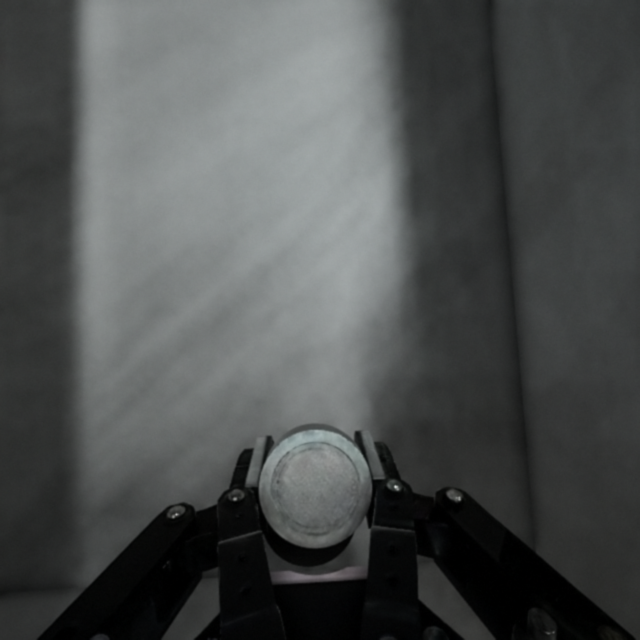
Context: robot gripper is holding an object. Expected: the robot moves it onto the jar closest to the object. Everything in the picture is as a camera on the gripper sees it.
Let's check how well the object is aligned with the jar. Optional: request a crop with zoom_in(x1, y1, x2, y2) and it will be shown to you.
zoom_in(180, 290, 510, 620)
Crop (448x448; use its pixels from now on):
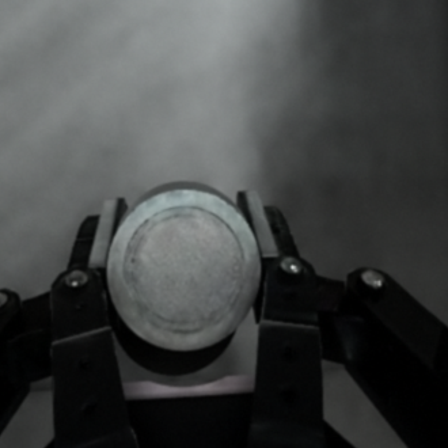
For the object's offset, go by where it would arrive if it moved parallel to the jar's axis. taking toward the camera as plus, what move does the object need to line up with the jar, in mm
-20.4 mm
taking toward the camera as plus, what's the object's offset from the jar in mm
+20.4 mm
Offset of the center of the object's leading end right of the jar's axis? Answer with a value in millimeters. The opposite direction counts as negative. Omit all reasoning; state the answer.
3.3
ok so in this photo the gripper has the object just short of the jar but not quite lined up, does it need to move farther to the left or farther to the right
farther to the left
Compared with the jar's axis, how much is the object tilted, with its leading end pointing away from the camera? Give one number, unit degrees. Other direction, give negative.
0.5
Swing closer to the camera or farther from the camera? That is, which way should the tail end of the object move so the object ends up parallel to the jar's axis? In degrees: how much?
farther, 0.5°
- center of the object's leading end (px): (183, 253)
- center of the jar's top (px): (175, 307)
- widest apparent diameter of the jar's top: 137 px
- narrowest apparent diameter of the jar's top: 129 px
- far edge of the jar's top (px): (180, 376)
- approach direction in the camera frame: [-0.05, 0.08, 1.00]
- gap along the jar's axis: 13.4 mm
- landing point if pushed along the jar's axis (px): (182, 238)
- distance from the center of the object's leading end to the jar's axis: 20.7 mm
